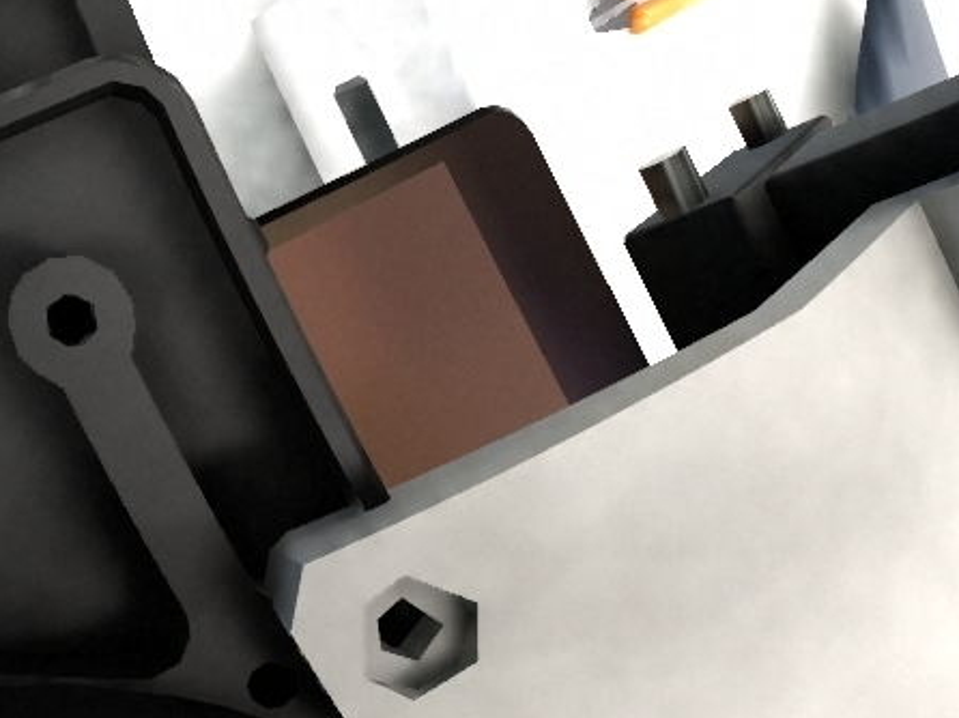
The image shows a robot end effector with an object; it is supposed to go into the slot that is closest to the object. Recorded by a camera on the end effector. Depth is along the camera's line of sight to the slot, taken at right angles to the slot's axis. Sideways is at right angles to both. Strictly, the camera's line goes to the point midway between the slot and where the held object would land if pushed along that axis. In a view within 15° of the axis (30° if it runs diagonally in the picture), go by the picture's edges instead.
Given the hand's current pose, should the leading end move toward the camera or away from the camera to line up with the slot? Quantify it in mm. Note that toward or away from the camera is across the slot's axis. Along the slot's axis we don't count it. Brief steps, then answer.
Leading end at (603, 298), slot at (437, 267)
Gap along the axis ≈ 1.4 mm
Pushed straight in, it lands at (607, 295)
Its miss has a component of 116.3 px toward the camera
Scale that way ≈ 3.89 px/mm
Offset = 116.3 / 3.89 = 29.9 mm
Answer: Away, 29.9 mm

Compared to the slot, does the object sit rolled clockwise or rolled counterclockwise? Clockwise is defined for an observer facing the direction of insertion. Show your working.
Across its leading end, its midline runs from (510, 115) to (690, 468)
Matched to the slot, that would run from (515, 113) to (685, 468)
So it's rolled about 2° counterclockwise
Answer: Counterclockwise

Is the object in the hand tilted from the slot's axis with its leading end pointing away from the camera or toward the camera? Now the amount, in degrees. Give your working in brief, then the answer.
If it were straight, the object would be seen about 40° from end-on
It's seen about 48° from end-on
Its back end leans 48 - 40 = 8° away from the camera, so its leading end points toward the camera
Answer: Toward, 8°
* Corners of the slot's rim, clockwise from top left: (330, 89), (363, 71), (545, 440), (507, 446)
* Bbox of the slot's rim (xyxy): [330, 71, 545, 446]
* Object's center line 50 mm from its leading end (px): (405, 443)
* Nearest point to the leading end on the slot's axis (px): (432, 270)
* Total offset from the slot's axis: 38.2 mm
